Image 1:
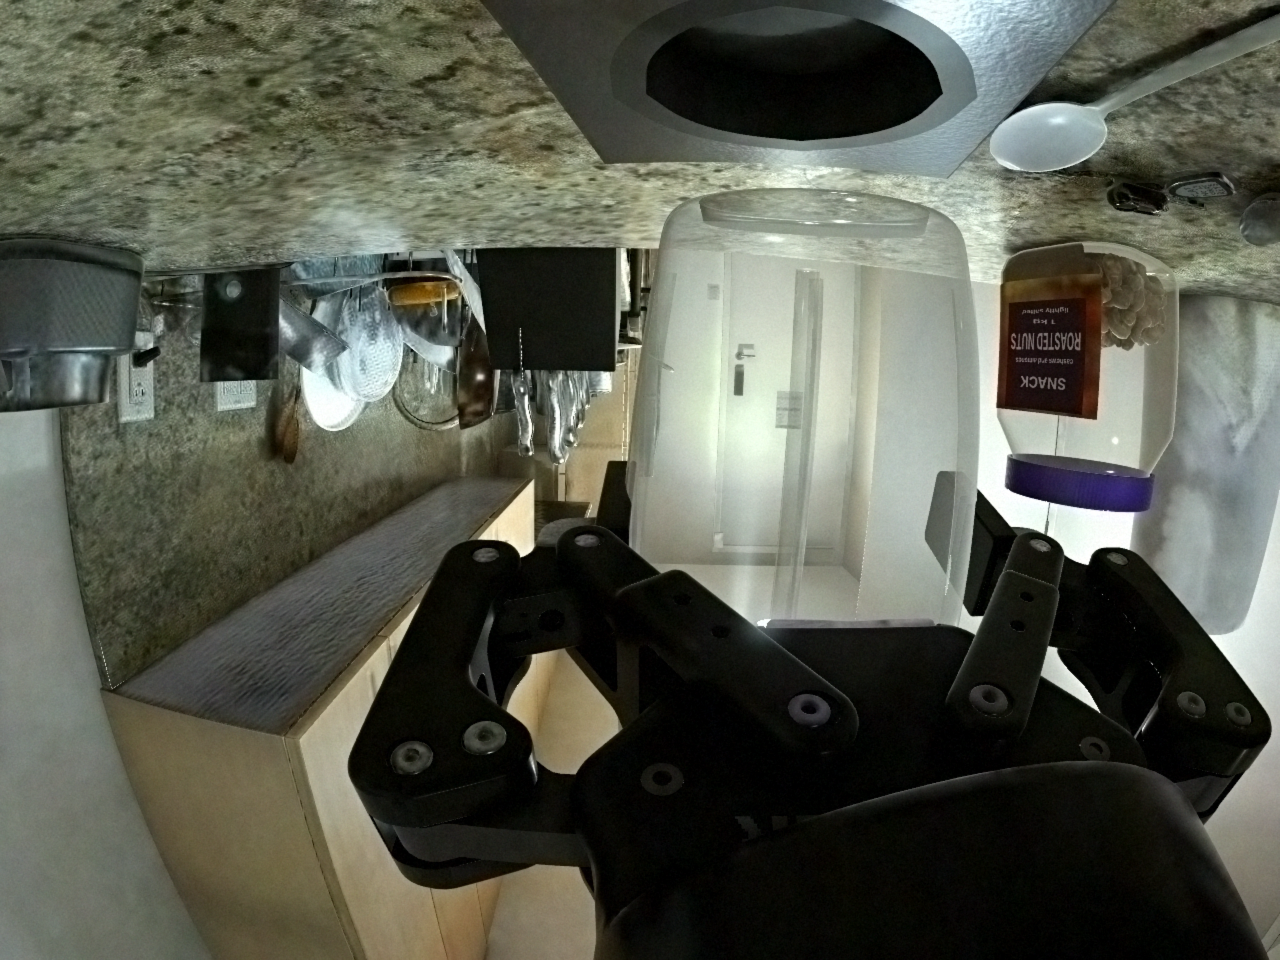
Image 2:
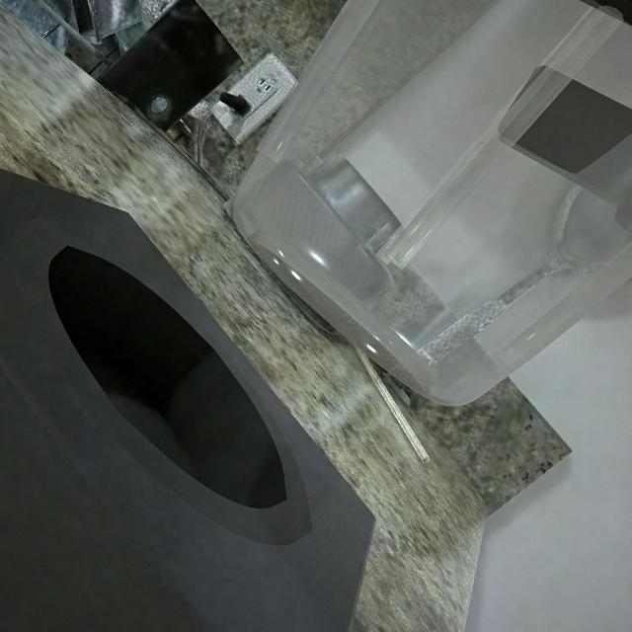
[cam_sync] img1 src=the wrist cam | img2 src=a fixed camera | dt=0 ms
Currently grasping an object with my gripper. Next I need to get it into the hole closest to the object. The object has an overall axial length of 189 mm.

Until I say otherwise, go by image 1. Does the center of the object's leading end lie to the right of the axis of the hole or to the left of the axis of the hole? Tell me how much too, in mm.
Right, 4.8 mm
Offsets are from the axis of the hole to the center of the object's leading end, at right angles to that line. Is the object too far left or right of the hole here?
right
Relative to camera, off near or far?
Near
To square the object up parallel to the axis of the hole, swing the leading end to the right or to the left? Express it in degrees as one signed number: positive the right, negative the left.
-1
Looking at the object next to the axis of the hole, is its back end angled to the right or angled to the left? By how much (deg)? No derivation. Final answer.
Left, 1°
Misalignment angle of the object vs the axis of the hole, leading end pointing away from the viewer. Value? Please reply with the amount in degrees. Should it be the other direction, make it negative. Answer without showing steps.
-8
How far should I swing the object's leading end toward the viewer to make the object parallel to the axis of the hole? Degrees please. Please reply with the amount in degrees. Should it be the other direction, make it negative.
-8
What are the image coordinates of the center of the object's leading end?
[814, 206]
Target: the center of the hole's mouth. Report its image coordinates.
[792, 86]
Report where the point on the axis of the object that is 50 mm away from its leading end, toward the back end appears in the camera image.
[806, 421]
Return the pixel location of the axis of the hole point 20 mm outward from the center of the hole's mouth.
[794, 155]
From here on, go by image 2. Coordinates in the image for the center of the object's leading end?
[337, 315]
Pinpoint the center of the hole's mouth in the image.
[177, 373]
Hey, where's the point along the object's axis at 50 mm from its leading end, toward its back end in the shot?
[491, 139]
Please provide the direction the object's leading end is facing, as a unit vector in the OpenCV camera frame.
[-0.65, 0.75, 0.10]
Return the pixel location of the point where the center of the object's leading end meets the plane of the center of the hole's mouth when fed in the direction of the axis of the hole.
[210, 422]
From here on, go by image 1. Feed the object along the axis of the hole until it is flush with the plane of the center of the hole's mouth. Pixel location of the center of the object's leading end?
[810, 62]
